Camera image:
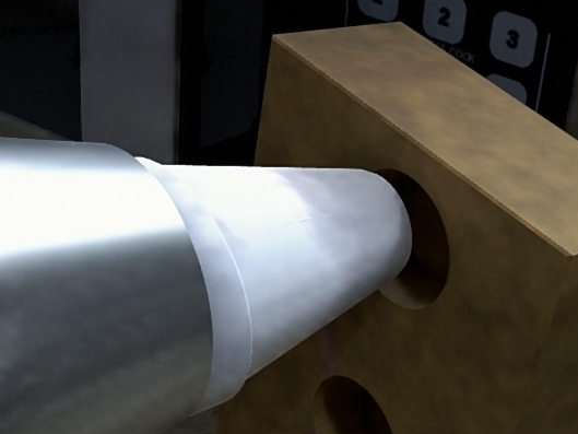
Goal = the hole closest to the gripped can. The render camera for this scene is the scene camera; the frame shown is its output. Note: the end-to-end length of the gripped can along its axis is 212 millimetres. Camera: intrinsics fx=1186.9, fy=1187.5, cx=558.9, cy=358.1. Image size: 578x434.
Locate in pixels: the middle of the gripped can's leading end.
(383, 223)

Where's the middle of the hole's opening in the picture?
(399, 239)

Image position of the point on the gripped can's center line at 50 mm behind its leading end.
(92, 300)

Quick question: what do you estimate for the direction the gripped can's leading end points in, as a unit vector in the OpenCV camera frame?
[0.66, -0.28, 0.70]

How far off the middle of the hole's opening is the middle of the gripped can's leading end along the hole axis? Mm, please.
2.1 mm

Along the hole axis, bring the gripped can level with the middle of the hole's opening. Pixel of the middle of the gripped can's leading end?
(393, 220)

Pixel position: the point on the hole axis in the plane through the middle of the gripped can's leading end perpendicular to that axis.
(389, 242)

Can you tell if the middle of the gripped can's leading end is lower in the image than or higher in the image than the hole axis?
Higher

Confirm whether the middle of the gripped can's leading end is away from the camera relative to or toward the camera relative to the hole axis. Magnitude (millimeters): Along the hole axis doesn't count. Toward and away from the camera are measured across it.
0.0 mm

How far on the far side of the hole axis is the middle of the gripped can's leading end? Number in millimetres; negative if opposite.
0.0

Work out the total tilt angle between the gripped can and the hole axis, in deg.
0°
